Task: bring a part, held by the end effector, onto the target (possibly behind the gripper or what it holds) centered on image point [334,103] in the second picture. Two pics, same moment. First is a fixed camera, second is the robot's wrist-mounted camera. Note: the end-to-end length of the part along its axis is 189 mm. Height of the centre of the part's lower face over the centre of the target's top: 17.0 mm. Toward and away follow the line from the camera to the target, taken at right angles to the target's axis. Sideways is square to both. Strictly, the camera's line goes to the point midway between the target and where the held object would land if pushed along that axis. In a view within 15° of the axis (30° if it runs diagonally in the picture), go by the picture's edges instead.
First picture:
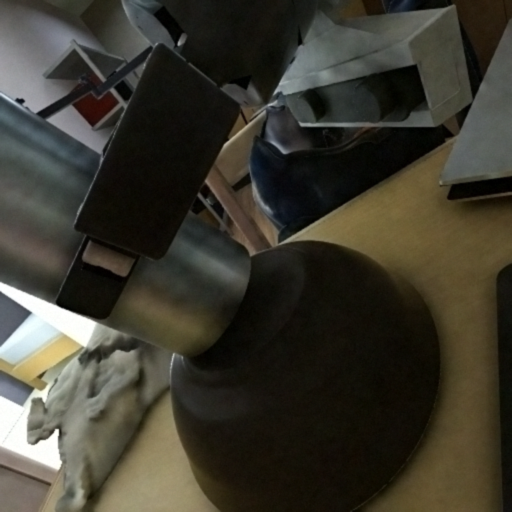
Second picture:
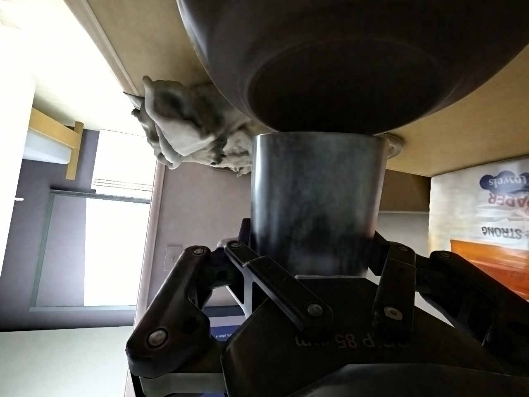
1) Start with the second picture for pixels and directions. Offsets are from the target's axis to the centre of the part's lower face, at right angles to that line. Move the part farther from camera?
No
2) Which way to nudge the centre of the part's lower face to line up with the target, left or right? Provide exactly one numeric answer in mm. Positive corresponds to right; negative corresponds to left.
9
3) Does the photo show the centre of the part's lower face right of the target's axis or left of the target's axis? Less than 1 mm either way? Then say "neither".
left
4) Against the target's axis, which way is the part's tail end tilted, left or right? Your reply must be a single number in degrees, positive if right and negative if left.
-1.1
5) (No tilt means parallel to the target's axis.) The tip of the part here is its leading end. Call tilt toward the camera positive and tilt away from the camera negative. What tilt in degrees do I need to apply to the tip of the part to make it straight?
-15.4°
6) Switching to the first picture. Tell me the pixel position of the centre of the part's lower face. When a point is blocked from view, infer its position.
(211, 296)
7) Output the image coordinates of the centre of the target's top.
(243, 303)
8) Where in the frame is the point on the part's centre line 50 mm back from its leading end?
(141, 260)
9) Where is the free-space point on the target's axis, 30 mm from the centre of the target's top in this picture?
(215, 273)
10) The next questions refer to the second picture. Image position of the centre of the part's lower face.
(316, 139)
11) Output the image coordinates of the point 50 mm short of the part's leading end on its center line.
(309, 216)
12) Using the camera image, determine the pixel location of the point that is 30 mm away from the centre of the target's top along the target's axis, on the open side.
(330, 154)
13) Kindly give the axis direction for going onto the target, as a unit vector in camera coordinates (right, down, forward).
[0.10, -0.99, 0.07]
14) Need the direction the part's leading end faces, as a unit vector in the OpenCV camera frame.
[0.05, -0.98, -0.19]
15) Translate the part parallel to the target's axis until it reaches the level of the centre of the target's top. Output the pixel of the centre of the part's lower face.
(318, 113)
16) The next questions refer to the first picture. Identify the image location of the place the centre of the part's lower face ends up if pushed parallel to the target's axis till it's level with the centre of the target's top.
(226, 312)
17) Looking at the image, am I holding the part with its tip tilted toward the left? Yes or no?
No
